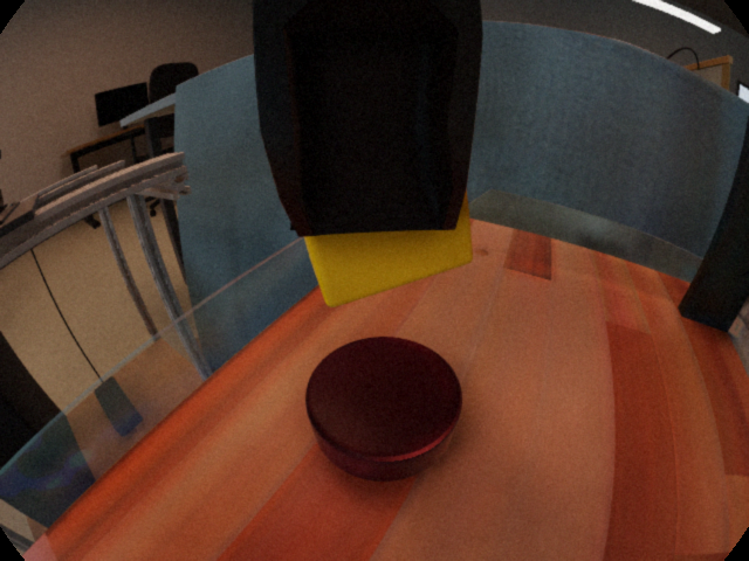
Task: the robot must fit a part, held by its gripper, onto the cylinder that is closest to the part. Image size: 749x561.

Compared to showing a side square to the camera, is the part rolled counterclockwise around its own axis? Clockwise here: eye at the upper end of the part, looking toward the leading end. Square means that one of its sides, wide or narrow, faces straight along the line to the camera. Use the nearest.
Yes
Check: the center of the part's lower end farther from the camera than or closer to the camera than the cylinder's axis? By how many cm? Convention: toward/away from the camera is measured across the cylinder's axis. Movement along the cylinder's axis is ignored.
Farther, 0.88 cm
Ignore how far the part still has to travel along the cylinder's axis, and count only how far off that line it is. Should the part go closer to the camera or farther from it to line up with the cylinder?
Closer
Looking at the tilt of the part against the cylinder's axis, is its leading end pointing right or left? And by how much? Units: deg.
Right, 11 degrees
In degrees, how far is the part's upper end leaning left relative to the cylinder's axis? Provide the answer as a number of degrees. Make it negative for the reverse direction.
11
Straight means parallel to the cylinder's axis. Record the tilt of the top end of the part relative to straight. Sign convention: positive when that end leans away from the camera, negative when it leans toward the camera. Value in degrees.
8°
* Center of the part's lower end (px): [381, 260]
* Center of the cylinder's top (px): [384, 387]
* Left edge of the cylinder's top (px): [306, 384]
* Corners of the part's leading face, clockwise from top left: [310, 259], [413, 229], [476, 263], [328, 312]
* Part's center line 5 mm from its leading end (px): [377, 239]
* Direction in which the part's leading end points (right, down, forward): [0.19, 0.89, 0.42]
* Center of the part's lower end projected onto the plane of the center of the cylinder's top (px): [380, 362]
